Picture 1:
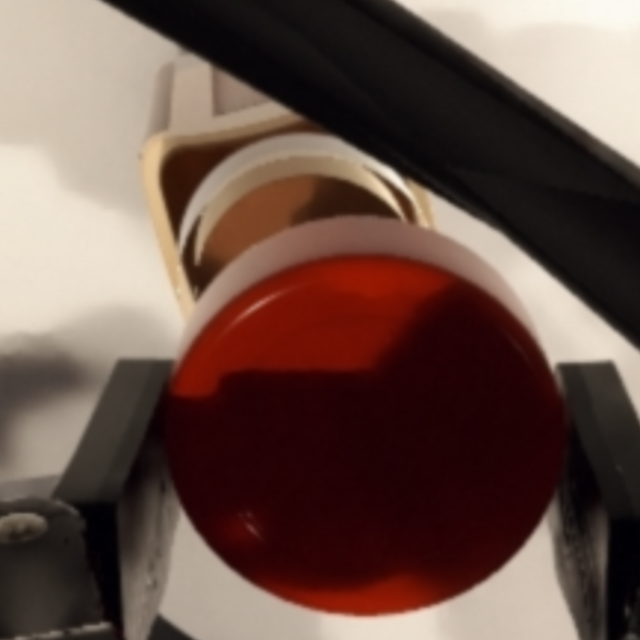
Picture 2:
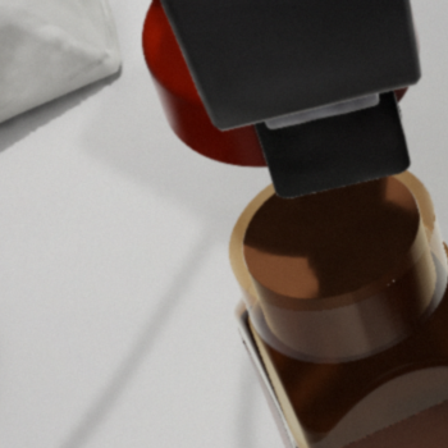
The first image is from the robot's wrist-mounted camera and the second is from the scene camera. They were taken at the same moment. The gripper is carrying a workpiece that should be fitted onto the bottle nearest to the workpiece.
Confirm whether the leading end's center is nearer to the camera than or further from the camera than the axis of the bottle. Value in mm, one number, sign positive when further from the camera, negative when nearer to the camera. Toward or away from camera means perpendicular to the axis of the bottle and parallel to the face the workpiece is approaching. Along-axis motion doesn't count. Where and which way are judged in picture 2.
3.2

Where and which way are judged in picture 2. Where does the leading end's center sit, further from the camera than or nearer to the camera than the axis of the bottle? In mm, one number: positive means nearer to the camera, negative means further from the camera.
-3.2

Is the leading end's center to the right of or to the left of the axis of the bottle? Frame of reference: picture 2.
right

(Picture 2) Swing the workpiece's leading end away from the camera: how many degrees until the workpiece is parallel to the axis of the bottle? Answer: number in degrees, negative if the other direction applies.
-5

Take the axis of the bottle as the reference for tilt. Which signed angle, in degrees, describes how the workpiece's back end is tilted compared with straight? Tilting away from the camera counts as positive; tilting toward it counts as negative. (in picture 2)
-5°
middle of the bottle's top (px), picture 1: (311, 287)
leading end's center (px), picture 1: (359, 394)
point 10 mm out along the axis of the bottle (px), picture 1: (316, 311)
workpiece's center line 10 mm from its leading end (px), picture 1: (361, 430)
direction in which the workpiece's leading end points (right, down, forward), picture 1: [0.01, -0.37, 0.93]
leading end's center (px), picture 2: (288, 69)
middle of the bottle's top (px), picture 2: (329, 230)
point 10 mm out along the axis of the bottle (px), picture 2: (317, 191)
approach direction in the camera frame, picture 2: [0.33, 0.67, 0.67]
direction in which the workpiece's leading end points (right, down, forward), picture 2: [0.31, 0.61, 0.73]
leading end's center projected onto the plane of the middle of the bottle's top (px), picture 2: (334, 215)
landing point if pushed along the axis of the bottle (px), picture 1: (334, 295)

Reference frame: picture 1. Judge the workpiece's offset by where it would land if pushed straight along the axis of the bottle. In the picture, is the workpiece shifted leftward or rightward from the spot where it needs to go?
It's shifted rightward.

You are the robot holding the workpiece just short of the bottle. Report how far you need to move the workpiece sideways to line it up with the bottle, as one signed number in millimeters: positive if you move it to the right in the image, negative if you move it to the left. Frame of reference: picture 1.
-3.0 mm
